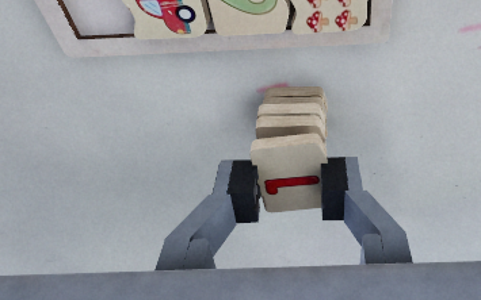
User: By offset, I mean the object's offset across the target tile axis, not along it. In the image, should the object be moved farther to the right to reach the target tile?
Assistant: No
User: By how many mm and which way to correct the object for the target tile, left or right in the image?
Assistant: 1.0 mm left
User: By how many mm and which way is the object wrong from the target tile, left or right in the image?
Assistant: 1.0 mm right
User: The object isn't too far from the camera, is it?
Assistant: No, it isn't.
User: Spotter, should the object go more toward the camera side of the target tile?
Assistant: No
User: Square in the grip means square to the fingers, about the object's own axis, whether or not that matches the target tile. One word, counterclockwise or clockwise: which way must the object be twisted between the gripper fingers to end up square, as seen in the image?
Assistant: clockwise
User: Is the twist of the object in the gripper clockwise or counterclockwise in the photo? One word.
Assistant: counterclockwise
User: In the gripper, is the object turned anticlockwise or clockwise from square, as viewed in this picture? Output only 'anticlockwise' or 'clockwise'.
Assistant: anticlockwise
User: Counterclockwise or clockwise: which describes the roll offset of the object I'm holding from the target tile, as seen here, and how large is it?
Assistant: Counterclockwise, 6°.
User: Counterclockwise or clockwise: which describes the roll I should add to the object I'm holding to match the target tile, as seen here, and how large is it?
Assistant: Clockwise, 6°.
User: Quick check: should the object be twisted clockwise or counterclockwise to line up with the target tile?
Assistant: clockwise
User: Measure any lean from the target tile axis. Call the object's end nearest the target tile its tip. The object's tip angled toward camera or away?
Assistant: away
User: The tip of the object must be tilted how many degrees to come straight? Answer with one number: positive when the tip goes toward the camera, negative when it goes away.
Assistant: +8°
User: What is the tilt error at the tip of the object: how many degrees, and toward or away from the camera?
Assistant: 8° away from the camera
